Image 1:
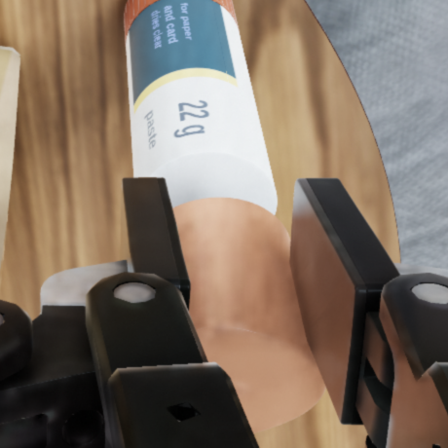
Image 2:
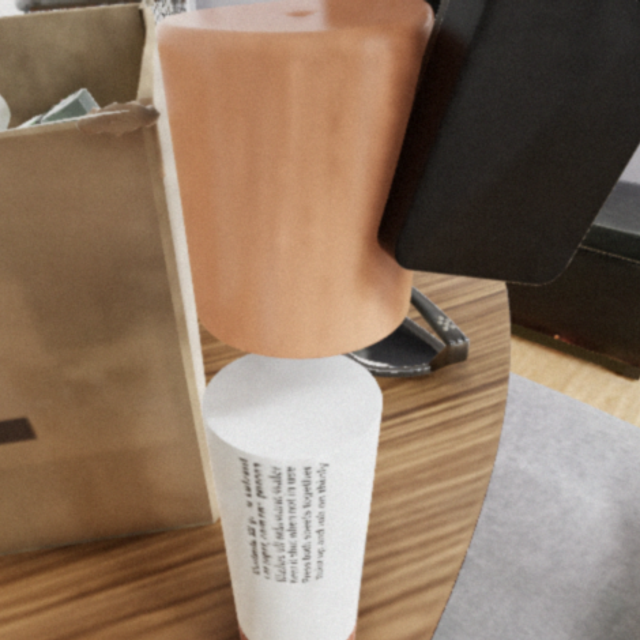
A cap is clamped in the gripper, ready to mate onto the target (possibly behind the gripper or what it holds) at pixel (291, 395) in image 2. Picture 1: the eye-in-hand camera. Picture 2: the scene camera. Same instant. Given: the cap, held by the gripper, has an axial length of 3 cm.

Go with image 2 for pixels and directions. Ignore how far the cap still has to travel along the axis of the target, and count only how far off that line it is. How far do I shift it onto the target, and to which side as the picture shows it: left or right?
1.7 mm to the left
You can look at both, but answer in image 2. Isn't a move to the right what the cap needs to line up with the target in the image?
No
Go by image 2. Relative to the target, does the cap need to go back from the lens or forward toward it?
Forward toward the lens, 0.9 mm.
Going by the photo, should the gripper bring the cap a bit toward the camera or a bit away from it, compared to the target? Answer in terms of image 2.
A bit toward the camera, 0.9 mm.
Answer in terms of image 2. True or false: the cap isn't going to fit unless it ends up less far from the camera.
True
